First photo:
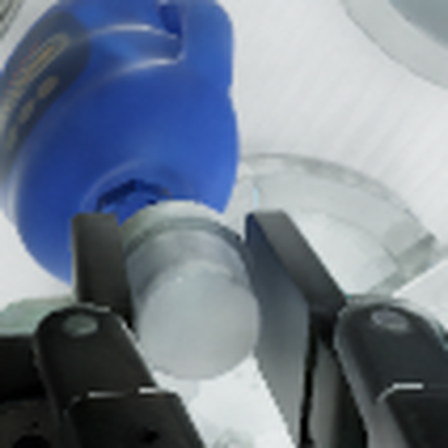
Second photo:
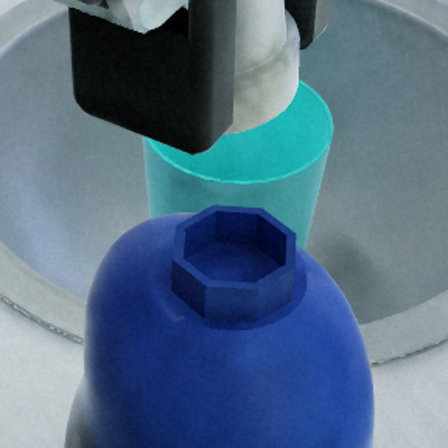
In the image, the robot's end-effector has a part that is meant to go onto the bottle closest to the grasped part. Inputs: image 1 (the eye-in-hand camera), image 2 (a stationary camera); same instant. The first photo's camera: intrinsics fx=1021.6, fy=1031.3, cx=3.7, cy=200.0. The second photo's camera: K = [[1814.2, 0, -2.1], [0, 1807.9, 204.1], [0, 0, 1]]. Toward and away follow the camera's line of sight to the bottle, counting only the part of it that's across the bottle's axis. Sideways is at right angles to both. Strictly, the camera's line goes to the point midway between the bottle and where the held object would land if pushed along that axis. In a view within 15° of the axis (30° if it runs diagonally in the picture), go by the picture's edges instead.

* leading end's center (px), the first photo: (174, 267)
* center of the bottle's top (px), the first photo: (141, 237)
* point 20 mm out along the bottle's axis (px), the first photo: (157, 282)
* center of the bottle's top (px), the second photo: (234, 245)
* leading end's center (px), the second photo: (211, 83)
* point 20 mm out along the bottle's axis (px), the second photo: (242, 145)
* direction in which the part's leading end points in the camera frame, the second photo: [0.10, 0.75, 0.65]
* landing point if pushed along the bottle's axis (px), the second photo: (202, 224)
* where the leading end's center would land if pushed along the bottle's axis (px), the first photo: (148, 206)

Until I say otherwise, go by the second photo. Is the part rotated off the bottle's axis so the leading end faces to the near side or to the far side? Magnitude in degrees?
1° to the near side

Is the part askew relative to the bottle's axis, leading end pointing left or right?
right

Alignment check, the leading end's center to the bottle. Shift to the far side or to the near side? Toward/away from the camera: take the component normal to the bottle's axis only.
near side

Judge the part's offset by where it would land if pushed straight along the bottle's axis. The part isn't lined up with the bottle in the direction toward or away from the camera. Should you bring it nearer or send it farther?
Nearer

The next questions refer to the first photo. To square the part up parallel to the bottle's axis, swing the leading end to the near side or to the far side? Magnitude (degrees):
4° to the near side

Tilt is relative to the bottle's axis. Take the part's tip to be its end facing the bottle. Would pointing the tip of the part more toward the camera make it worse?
No

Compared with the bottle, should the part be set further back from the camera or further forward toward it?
Further back

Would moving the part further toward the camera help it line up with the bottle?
No

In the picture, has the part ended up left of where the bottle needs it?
No

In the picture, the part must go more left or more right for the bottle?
More left
